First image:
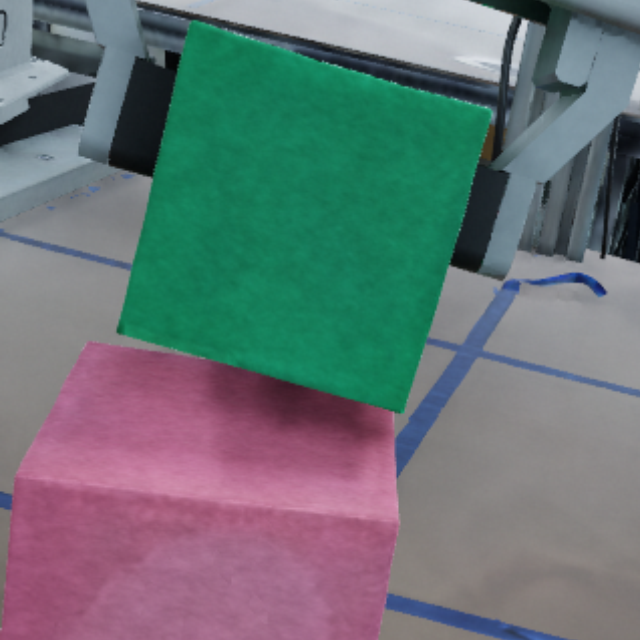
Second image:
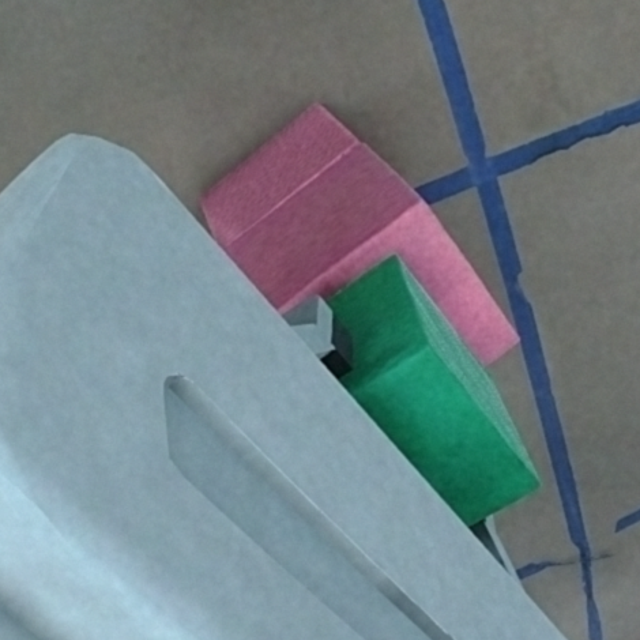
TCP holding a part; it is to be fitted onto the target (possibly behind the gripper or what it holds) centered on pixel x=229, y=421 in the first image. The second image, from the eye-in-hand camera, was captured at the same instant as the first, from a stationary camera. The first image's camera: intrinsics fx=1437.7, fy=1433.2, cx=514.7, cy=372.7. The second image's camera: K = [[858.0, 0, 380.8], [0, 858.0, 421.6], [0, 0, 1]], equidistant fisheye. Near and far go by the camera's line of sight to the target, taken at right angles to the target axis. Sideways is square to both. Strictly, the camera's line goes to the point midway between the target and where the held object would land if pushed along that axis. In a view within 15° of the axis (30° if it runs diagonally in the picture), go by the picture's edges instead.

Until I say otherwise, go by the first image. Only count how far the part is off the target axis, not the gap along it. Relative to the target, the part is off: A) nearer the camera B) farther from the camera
B
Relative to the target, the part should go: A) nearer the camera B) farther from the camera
A
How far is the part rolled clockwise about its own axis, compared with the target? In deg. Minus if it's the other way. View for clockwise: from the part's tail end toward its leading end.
-1
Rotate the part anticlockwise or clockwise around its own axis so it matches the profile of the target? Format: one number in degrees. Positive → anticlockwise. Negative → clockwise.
-1
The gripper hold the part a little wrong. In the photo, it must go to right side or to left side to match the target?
Left side
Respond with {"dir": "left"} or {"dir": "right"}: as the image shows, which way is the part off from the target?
{"dir": "right"}
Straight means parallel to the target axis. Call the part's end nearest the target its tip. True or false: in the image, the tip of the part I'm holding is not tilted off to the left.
False
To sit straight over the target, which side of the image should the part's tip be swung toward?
Right
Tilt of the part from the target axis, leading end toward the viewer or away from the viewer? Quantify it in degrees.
toward, 7 degrees
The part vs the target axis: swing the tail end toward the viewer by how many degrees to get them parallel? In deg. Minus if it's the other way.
+7
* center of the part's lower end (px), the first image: (265, 340)
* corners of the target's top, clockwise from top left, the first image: (85, 337), (394, 384), (402, 523), (12, 471)
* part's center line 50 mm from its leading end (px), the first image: (351, 62)
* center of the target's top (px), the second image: (392, 337)
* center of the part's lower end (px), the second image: (367, 371)
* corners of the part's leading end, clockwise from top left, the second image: (237, 364), (395, 251), (492, 379), (342, 476)
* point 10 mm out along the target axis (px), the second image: (403, 354)
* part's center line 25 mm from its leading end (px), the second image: (375, 420)
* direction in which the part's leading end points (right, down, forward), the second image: [-0.09, -0.53, 0.84]
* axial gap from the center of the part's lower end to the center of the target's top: 12 mm
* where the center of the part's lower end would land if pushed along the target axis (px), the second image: (355, 350)
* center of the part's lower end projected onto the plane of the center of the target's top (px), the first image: (256, 402)
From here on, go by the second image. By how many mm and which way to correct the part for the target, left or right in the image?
11 mm right
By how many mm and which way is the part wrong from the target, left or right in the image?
11 mm left
